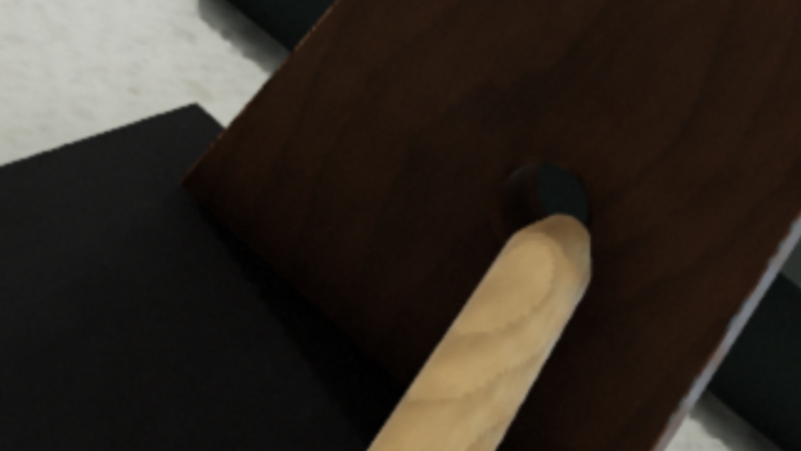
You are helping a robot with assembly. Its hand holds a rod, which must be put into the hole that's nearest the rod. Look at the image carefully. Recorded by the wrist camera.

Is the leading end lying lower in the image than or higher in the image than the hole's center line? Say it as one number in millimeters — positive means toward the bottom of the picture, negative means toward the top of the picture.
2

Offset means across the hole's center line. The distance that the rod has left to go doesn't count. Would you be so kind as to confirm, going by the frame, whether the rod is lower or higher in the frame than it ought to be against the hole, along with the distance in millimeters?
Lower, 2 mm

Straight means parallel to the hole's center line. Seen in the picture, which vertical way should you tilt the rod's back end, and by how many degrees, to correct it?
Up, 10°

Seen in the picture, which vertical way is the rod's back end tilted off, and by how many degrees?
Down, 10°

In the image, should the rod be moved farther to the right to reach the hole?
No

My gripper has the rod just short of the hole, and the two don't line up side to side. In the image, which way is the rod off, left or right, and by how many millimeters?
Right, 4 mm

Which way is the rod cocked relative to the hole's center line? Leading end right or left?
left

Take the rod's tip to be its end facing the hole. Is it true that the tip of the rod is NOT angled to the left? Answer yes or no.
no

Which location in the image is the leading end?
(562, 239)

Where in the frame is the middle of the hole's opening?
(540, 209)

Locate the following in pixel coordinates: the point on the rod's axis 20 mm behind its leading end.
(504, 334)

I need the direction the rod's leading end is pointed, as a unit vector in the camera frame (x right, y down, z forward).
[0.40, -0.45, 0.80]

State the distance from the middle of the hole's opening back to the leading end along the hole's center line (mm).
4

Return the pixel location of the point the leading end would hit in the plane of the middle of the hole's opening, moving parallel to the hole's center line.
(576, 230)
